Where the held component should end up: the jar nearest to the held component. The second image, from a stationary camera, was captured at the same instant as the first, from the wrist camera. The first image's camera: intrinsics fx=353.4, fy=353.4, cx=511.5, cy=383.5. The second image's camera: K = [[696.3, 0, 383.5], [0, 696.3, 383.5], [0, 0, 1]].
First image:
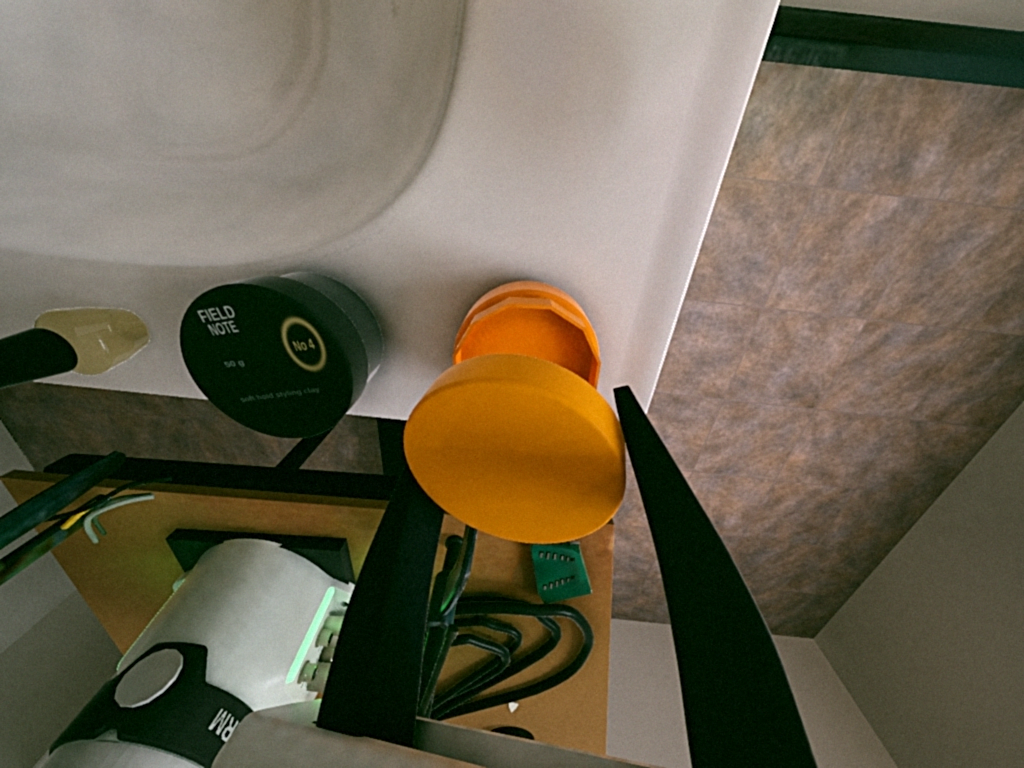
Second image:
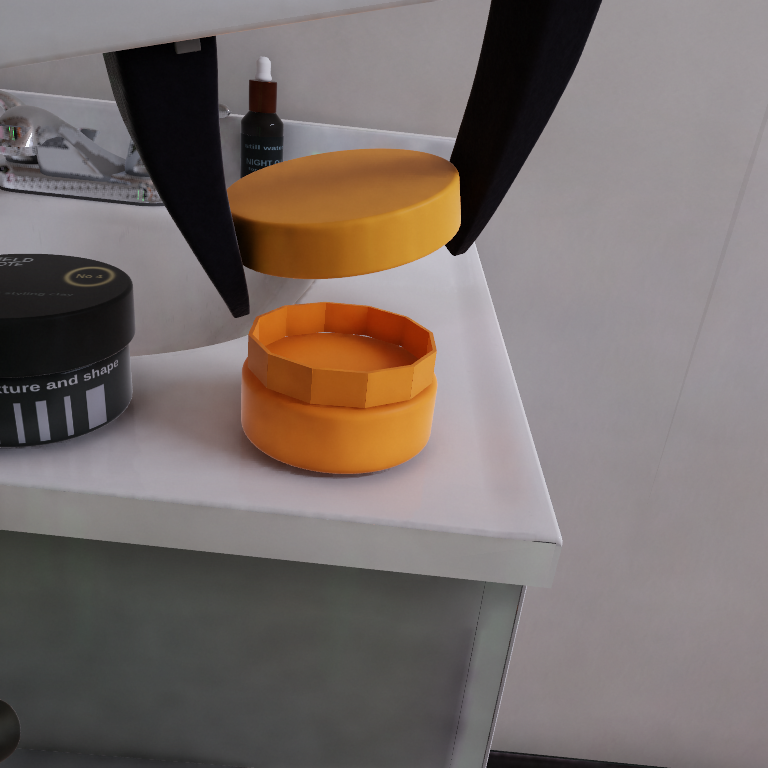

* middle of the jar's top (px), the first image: (525, 376)
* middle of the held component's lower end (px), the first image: (518, 441)
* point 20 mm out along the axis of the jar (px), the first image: (525, 398)
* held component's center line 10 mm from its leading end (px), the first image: (511, 461)
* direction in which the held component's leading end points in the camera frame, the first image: [0.24, -0.55, 0.80]
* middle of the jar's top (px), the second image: (344, 332)
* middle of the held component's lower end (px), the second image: (345, 231)
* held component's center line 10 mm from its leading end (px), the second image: (341, 200)
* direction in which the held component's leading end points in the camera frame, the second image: [0.10, 0.83, 0.54]
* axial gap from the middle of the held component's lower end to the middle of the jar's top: 38 mm
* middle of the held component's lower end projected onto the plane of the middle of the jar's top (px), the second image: (337, 340)
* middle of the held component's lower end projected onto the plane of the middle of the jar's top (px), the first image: (520, 391)
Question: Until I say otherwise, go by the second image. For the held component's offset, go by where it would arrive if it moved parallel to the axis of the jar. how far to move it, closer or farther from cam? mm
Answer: farther, 8 mm
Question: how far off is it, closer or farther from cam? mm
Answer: closer, 8 mm
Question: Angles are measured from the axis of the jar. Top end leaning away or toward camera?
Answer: toward
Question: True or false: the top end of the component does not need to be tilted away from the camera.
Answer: False
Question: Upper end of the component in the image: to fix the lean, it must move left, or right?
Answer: right
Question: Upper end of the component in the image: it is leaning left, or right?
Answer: left
